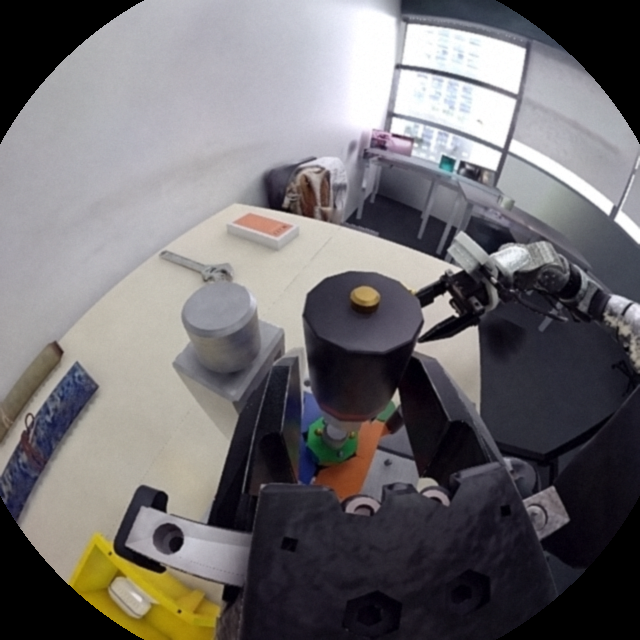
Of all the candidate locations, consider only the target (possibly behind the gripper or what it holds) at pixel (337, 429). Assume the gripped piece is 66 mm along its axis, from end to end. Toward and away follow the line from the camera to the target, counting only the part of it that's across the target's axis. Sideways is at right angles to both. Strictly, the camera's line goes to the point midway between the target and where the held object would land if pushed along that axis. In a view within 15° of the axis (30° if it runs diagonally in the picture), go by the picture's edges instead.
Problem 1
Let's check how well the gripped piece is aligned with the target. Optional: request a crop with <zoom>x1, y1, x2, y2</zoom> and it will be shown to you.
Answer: <zoom>280, 330, 410, 460</zoom>
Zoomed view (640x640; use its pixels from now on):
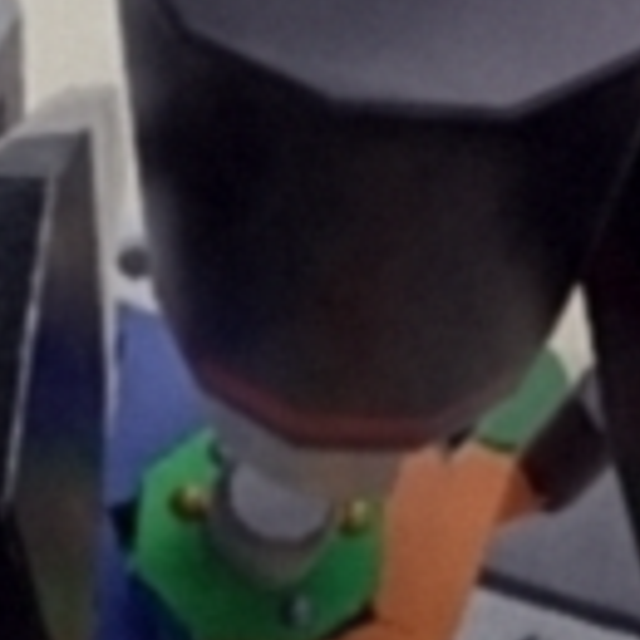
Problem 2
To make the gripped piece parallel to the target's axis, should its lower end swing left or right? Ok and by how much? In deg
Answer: 6.7 degrees left
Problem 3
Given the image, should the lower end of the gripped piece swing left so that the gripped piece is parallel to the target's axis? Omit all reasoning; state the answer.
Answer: Yes
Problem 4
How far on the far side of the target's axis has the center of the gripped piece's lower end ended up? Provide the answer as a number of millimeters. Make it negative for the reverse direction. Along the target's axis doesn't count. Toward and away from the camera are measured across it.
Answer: 7.0
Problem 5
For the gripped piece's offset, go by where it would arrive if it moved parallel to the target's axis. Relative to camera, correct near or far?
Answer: Near
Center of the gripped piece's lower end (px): (345, 355)
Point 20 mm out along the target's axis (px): (311, 428)
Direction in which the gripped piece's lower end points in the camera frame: [0.03, 0.70, 0.72]
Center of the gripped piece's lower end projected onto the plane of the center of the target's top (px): (305, 439)
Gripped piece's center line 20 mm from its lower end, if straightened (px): (391, 256)
